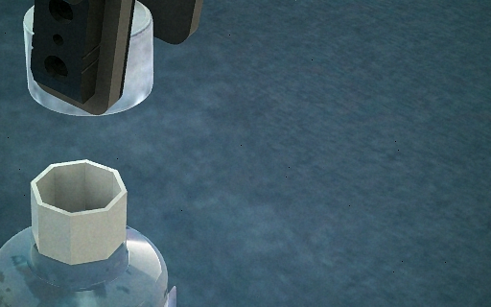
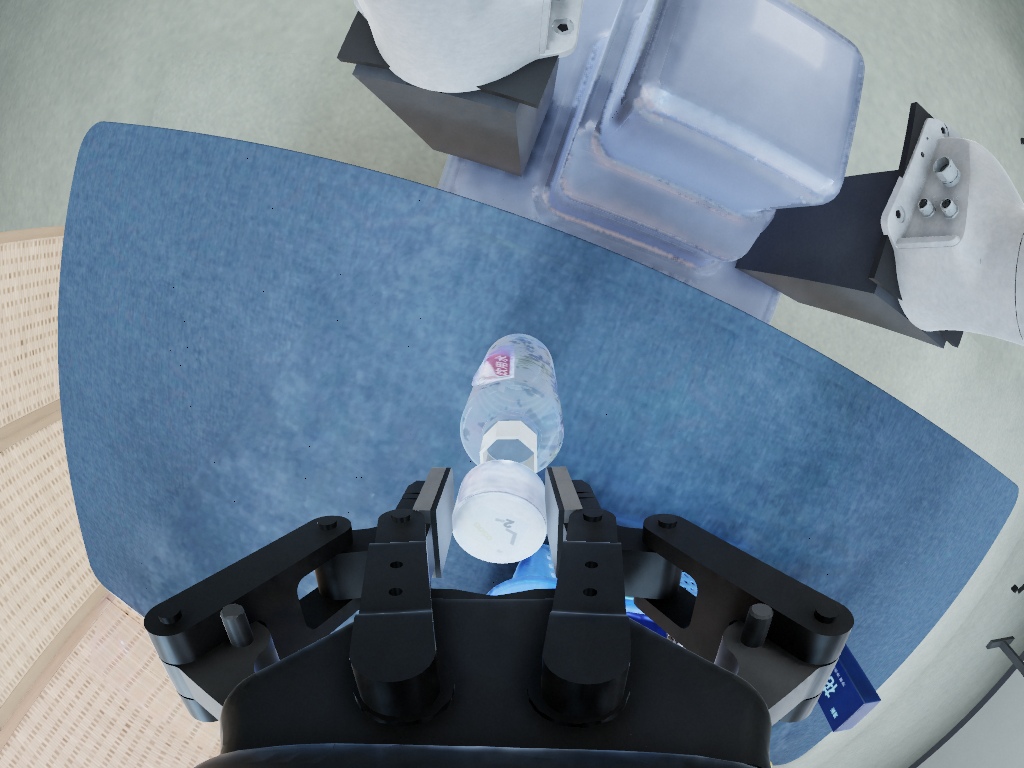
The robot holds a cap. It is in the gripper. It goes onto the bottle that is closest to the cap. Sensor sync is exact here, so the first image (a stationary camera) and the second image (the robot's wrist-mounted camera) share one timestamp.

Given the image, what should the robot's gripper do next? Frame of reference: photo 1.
Swing the cap's tail end 3° right and 4° toward the camera, pivoting on its leading end. Move the cap 3.0 mm left and 1.6 mm away from the camera. Then guide it straight on.
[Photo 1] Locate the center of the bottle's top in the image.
(79, 186)
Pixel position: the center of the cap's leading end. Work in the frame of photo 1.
(91, 88)
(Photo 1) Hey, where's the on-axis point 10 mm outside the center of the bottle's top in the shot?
(79, 157)
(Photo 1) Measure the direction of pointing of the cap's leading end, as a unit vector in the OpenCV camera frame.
[-0.04, 0.85, 0.52]
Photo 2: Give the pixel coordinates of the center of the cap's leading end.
(503, 495)
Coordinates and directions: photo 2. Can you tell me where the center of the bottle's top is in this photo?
(508, 462)
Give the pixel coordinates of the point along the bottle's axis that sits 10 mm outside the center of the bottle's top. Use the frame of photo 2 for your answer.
(507, 472)
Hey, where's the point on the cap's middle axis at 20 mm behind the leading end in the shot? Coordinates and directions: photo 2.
(498, 528)
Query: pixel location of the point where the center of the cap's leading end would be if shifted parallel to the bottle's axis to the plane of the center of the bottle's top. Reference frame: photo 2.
(507, 455)
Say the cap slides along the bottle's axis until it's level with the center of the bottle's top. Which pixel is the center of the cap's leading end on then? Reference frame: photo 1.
(89, 189)
